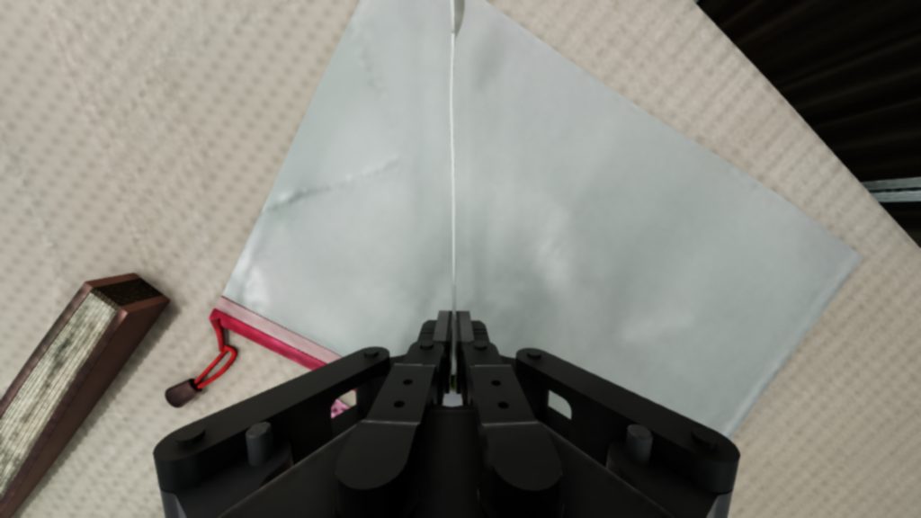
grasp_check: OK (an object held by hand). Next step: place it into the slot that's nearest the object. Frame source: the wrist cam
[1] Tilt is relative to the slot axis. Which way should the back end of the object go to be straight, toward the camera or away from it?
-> Away from the camera, by 3.6°.

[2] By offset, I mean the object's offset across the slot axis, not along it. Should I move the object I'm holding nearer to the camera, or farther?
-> I should move it farther.

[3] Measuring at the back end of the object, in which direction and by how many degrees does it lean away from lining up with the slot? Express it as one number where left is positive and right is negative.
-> +14.4°

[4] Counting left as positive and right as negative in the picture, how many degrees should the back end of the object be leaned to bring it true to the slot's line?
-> -14.4°
